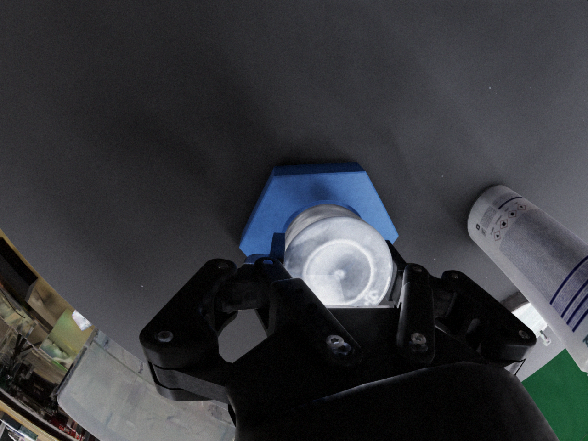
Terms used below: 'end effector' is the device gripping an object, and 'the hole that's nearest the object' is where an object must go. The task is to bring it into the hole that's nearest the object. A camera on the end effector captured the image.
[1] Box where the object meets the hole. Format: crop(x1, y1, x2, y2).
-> crop(230, 130, 460, 360)
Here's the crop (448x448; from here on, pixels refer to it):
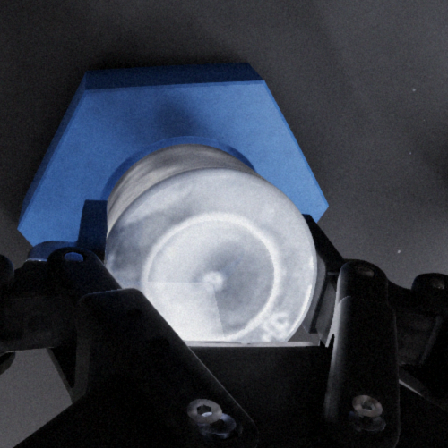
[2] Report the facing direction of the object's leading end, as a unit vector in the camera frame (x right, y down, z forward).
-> [-0.02, -0.17, 0.98]
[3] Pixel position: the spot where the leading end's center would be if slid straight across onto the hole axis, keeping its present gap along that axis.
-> (181, 234)
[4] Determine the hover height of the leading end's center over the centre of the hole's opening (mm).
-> 9.9 mm
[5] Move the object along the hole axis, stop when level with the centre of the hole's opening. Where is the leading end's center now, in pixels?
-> (179, 219)
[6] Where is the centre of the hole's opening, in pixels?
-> (178, 219)
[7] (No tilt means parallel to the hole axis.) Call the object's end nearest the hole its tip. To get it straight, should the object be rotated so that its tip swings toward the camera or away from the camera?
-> Toward the camera
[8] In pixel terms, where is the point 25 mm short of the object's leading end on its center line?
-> (192, 257)
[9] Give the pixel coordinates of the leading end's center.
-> (182, 234)
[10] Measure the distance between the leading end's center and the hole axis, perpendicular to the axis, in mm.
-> 0.4 mm
